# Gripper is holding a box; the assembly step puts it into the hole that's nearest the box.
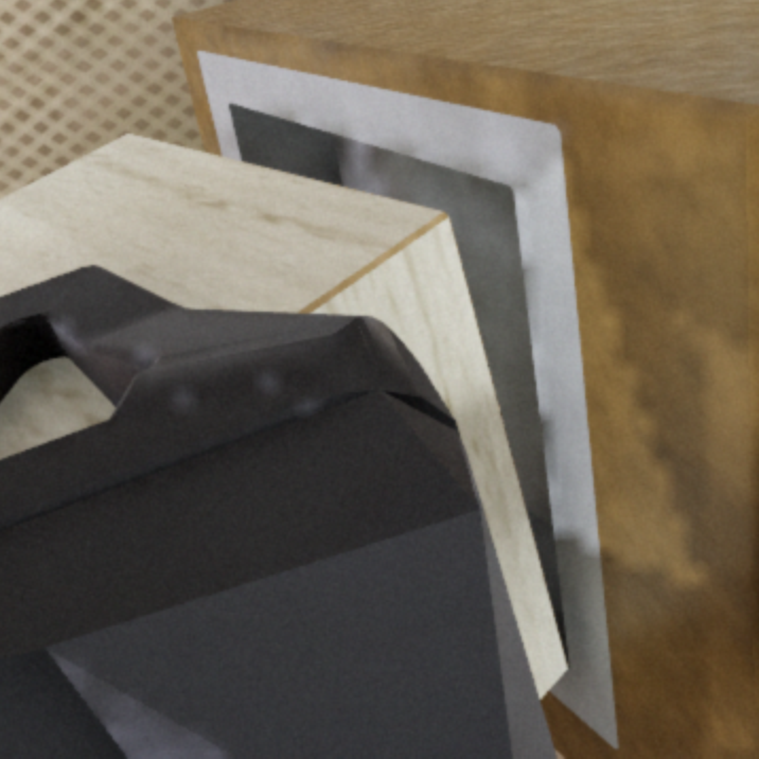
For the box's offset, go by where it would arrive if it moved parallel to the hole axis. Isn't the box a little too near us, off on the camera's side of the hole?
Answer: Yes
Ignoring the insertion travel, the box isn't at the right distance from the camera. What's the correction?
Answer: Move it farther from the camera.
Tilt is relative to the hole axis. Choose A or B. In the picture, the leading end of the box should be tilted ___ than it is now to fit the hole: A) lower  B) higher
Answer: A
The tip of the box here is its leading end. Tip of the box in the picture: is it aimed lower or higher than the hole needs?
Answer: higher
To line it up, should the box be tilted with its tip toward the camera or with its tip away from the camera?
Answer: Tilt it 1.6° with its tip toward the camera.
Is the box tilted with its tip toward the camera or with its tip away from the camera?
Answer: It's tilted 1.6° with its tip away from the camera.
